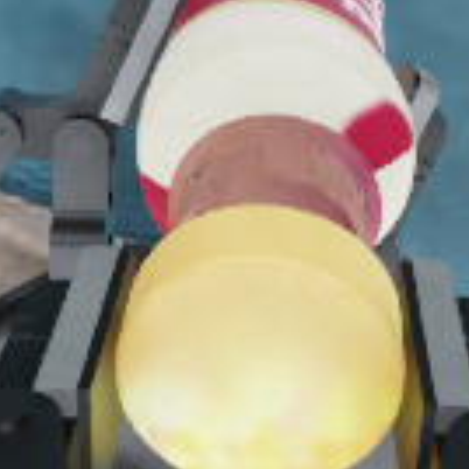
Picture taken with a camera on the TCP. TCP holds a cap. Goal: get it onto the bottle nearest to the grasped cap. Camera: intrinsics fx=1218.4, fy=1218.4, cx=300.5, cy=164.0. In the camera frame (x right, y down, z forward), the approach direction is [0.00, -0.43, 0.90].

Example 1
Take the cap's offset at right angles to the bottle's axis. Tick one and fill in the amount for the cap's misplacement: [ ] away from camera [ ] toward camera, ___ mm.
Toward camera, 7.6 mm

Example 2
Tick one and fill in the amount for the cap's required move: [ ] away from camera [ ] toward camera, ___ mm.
Away from camera, 7.6 mm

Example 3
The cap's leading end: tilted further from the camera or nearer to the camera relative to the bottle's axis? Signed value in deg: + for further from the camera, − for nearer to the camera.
-3

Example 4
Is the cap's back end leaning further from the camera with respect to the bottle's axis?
Yes

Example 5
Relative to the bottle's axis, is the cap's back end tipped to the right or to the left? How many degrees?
0 degrees

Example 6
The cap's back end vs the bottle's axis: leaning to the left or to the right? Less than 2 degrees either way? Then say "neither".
neither

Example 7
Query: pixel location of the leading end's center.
(267, 313)

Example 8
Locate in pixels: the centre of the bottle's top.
(272, 260)

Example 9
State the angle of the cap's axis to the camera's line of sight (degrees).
35

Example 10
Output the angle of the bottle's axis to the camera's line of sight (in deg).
30

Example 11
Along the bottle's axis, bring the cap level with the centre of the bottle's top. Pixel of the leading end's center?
(272, 220)
